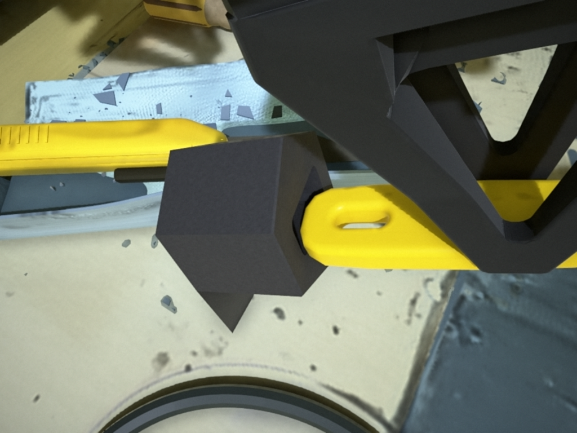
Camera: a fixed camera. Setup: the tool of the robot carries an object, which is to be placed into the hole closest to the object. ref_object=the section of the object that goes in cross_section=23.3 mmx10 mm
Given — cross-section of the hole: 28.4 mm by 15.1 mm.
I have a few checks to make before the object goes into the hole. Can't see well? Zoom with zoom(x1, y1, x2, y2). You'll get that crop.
zoom(260, 140, 460, 340)
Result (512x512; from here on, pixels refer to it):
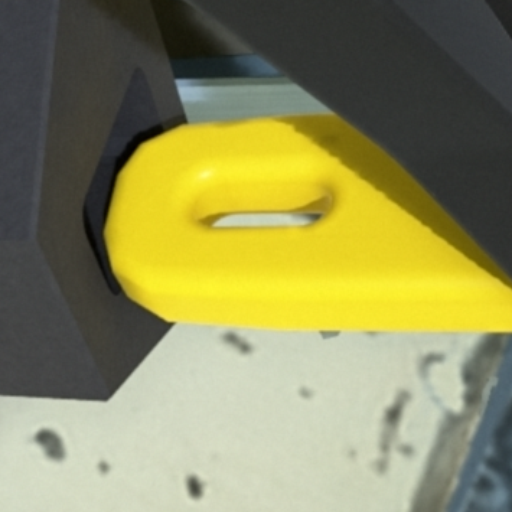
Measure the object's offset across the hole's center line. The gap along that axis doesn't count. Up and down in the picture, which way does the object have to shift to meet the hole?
Up
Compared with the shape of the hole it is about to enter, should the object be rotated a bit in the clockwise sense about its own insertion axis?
Yes
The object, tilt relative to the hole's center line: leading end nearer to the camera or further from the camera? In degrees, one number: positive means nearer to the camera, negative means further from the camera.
+0.3
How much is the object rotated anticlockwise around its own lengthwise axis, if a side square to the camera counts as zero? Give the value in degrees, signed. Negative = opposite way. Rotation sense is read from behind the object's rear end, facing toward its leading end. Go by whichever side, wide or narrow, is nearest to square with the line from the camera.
-34.1
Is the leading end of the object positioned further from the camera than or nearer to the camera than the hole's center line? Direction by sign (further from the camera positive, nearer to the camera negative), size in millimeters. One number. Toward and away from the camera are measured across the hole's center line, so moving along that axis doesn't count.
-5
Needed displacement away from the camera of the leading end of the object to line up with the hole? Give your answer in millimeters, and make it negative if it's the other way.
+5
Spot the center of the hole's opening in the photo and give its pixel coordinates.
(128, 177)
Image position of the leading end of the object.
(118, 221)
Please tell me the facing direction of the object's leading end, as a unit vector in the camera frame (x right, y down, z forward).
[-0.91, 0.02, 0.41]
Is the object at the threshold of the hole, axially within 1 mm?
yes
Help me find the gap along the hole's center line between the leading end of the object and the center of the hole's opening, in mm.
0 mm
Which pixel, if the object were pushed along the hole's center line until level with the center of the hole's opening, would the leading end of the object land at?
(115, 221)
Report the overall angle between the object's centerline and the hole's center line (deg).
0.5°
